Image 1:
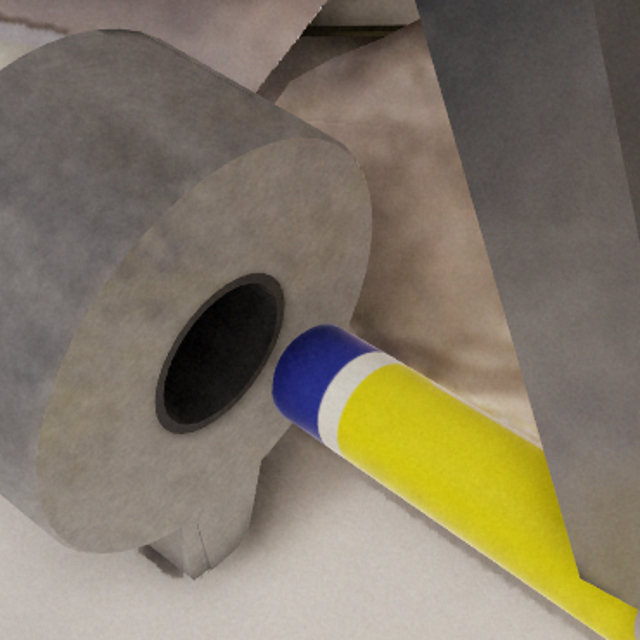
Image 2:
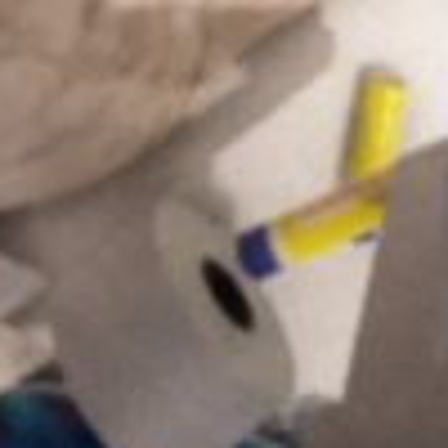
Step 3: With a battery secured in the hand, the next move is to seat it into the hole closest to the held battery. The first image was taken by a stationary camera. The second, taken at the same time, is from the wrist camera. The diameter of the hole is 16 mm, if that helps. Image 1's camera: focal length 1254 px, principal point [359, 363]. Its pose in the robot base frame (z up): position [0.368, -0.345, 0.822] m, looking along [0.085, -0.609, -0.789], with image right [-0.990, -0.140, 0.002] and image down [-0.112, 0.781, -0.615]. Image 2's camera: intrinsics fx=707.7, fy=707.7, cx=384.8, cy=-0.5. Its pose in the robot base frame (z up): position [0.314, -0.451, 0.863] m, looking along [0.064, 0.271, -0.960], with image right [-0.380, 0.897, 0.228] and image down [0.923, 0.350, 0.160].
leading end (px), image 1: [300, 364]
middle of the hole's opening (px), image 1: [222, 354]
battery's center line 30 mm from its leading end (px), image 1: [529, 510]
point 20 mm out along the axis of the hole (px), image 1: [380, 463]
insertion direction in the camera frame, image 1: [-0.77, -0.50, 0.39]
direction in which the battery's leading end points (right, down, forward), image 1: [-0.66, -0.40, 0.63]
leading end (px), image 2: [242, 260]
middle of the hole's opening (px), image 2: [228, 293]
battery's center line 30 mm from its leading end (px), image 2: [371, 201]
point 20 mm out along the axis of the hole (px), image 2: [306, 232]
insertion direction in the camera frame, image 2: [-0.79, 0.60, -0.09]
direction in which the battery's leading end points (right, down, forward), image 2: [-0.89, 0.44, 0.13]
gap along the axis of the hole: 7 mm
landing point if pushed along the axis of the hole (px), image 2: [216, 280]
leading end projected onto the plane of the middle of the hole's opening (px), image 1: [250, 330]

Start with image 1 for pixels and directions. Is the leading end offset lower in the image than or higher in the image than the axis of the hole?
higher

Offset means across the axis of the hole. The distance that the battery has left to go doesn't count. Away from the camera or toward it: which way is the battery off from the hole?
away

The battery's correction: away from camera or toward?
Toward the camera.

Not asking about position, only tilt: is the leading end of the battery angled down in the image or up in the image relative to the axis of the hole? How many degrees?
down, 1°

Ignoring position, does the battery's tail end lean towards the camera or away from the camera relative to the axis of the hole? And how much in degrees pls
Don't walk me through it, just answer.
towards, 16°

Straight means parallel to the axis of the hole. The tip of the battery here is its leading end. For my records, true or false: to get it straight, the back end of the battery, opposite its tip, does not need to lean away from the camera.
False
